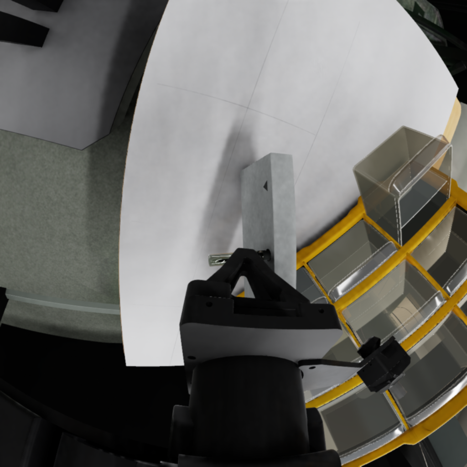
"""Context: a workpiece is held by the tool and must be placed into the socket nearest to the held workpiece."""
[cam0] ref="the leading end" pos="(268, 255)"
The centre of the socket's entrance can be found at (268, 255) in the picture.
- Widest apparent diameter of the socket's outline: 13 px
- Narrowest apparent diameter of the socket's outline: 6 px
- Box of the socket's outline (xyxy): [265, 248, 271, 261]
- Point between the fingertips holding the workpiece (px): (244, 254)
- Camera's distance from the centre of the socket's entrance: 19.9 cm
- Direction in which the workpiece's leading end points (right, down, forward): [0.96, -0.06, 0.27]
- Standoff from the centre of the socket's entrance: 0.6 mm
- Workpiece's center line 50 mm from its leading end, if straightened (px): (210, 260)
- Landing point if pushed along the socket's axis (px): (269, 255)
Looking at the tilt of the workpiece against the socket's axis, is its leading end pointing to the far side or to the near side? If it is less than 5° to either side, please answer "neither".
neither
